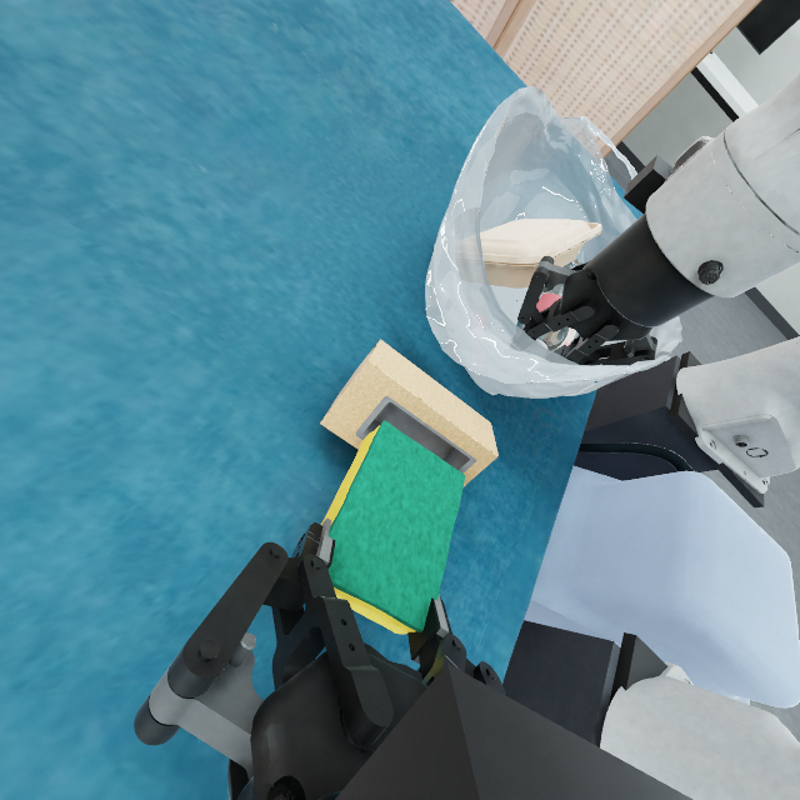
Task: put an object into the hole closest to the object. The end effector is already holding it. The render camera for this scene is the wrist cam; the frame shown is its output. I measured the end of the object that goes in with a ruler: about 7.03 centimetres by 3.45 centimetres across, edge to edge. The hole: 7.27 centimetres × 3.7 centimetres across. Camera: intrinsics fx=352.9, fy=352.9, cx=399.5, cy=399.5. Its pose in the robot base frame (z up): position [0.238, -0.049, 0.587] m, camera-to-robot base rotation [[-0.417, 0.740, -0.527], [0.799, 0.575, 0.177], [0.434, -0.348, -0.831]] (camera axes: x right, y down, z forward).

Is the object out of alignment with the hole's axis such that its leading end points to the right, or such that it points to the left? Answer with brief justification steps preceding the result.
Leading end at (413, 455)
50 mm back along its center line: (389, 520)
If it were straight, that would be at (406, 505)
The difference has a component of 15.1 px to the left
At about 1.69 px/mm, that's 15.1 / 1.69 = 8.9 mm
Its back end leans asin(8.9 / 50) = 10° that way, so its leading end points to the right
Answer: Right
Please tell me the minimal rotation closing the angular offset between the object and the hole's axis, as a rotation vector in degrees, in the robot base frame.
[1, -22, -1]
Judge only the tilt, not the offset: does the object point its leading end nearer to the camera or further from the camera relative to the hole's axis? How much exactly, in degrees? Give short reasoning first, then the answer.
Leading end at (413, 455)
50 mm back along its center line: (389, 520)
If it were straight, that would be at (406, 505)
The difference has a component of 21.1 px further from the camera
At about 1.27 px/mm, that's 21.1 / 1.27 = 16.6 mm
Its back end leans asin(16.6 / 50) = 19° that way, so its leading end points nearer to the camera
Answer: Nearer, 19°
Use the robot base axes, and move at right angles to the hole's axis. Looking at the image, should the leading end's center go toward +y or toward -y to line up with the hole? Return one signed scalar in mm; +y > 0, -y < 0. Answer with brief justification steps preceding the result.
Move to the right ≈ 0.4 mm, along [-0.28, 0.86, 0.43]
Move further from the camera ≈ -1.6 mm, along [0.46, 0.51, -0.72]
y: 0.4 × 0.86 + -1.6 × 0.51 = -0.5 mm
Answer: -0.5
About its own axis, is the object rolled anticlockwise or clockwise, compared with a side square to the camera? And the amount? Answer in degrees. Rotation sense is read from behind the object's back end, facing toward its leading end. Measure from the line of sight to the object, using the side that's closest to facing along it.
Clockwise, 22°
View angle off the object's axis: 56°
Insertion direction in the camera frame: [0.12, -0.43, 0.89]
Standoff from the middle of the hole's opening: 8.5 mm
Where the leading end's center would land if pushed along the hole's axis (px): (414, 449)
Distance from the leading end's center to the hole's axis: 1.6 mm
